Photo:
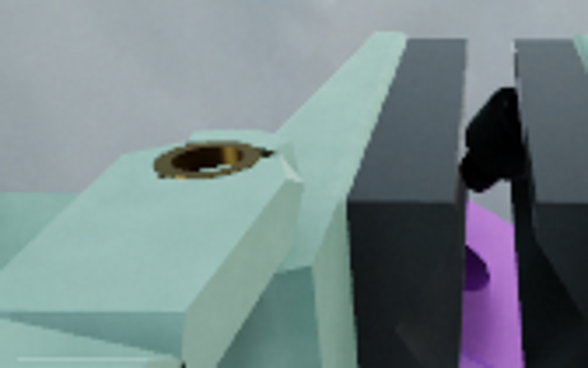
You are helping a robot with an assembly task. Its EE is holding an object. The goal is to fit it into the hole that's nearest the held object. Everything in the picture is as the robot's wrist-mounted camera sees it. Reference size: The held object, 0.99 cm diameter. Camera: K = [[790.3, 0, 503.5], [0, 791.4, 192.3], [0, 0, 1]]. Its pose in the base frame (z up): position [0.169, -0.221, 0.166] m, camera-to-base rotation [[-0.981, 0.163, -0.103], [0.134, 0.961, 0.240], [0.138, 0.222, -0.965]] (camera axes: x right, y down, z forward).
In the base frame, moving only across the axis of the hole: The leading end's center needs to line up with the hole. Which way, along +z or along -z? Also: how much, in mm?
+z, 1.0 mm

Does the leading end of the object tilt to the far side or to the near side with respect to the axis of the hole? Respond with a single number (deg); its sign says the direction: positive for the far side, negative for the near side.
18.6

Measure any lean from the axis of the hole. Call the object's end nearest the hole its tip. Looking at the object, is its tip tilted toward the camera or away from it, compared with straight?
away

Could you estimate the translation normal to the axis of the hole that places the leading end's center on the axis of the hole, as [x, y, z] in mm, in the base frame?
[-3.5, 3.1, 1.0]

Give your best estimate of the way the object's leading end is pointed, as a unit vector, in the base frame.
[0.49, 0.59, -0.64]

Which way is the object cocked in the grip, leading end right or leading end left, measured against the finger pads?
left
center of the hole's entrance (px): [457, 262]
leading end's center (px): [472, 177]
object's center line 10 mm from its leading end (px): [510, 136]
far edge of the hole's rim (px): [468, 245]
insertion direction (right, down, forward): [-0.51, 0.73, 0.46]
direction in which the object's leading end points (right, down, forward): [-0.49, 0.50, 0.71]
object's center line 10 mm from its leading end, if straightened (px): [510, 119]
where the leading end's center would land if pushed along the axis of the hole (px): [428, 244]
